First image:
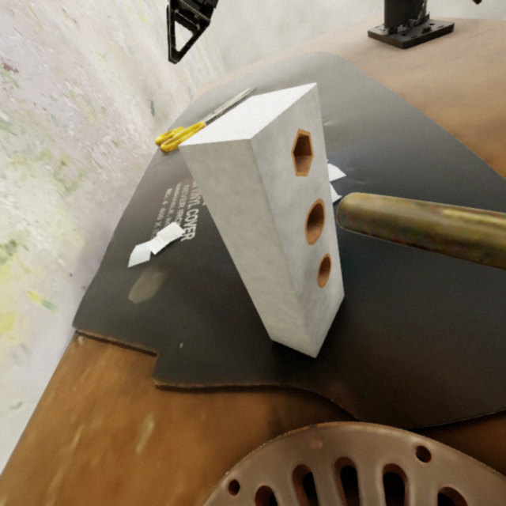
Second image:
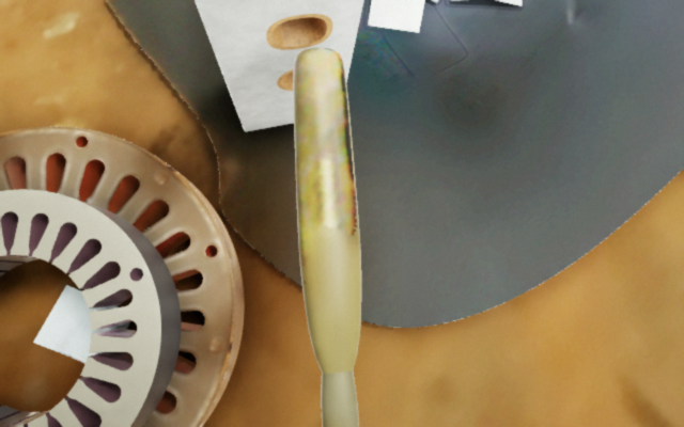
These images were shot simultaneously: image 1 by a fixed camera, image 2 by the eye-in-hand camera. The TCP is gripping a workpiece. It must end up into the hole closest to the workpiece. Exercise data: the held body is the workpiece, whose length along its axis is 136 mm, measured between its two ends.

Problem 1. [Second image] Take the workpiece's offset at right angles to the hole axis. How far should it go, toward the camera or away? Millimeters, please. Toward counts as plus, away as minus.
-4 mm
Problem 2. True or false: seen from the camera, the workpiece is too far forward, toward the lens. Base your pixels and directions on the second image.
True
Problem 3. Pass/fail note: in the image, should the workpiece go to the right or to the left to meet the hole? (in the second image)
To the left
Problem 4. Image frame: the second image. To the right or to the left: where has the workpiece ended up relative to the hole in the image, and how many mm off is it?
To the right, 3 mm
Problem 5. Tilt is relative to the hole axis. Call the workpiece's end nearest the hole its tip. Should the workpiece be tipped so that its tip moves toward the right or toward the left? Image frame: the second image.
Its tip should move toward the left.
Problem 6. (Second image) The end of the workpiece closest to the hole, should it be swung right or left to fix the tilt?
It should be swung left.
